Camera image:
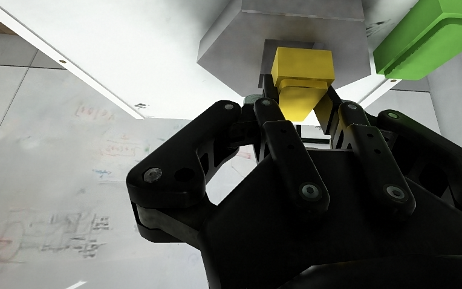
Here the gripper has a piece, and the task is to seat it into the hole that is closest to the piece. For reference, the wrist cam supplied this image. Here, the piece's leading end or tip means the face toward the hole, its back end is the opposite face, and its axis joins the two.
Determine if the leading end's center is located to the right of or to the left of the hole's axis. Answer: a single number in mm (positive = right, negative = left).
5.2
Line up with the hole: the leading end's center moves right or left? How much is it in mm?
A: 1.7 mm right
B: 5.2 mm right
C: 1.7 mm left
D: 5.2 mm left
D
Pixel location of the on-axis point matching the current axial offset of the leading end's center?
(285, 78)
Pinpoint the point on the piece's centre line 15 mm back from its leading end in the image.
(293, 95)
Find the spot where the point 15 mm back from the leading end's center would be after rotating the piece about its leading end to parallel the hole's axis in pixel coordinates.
(293, 95)
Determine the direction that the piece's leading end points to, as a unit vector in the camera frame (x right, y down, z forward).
[0.02, -0.91, 0.42]
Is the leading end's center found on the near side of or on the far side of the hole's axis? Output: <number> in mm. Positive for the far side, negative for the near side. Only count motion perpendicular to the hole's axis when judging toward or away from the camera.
-3.3
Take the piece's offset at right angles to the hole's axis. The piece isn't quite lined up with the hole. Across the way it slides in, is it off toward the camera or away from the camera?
toward
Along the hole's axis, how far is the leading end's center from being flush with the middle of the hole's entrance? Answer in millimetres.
7.0 mm
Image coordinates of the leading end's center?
(292, 75)
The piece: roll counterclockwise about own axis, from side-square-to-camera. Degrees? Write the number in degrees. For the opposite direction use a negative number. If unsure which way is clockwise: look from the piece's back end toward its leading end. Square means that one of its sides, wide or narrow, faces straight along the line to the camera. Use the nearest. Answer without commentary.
-13
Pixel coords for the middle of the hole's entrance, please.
(285, 69)
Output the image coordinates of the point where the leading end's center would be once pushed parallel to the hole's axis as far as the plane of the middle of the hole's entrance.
(292, 67)
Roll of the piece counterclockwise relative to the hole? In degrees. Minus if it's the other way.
-1
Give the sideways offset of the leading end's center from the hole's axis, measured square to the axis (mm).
6.1
